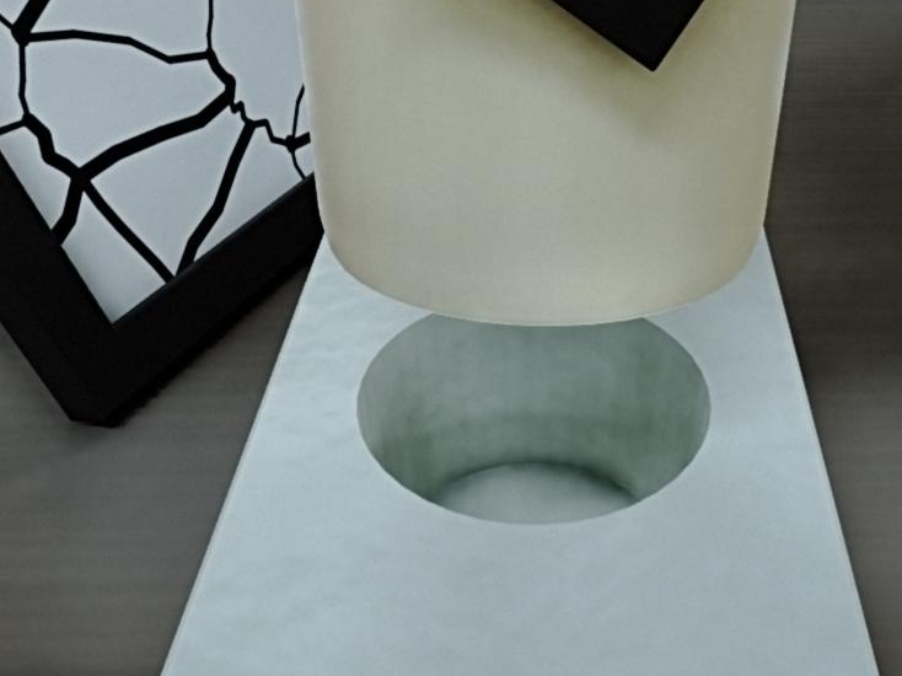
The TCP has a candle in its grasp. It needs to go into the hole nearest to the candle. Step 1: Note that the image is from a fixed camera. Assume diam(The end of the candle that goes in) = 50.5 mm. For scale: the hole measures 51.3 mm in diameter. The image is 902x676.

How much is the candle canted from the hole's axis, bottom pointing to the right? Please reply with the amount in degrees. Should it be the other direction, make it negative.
0

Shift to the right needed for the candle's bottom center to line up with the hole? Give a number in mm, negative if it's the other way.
-0.9

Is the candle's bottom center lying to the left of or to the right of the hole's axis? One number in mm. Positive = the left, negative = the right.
-0.9

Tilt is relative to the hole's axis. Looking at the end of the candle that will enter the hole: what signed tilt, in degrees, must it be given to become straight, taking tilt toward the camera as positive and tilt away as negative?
-10°

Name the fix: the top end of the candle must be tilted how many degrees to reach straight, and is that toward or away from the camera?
10 degrees toward the camera

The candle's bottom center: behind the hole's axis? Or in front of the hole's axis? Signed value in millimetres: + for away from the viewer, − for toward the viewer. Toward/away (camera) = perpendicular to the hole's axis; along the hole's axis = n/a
-7.7

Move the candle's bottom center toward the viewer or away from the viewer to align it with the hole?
away
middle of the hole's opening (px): [534, 393]
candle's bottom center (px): [542, 237]
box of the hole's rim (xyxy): [356, 292, 711, 523]
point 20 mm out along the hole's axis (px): [534, 277]
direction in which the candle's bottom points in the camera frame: [-0.02, 0.84, 0.55]
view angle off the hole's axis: 50 deg
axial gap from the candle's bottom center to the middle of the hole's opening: 30.8 mm
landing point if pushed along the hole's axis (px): [540, 428]
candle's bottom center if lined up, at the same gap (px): [535, 204]
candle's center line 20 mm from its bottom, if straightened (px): [543, 70]
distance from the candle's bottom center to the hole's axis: 7.7 mm
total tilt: 10 deg
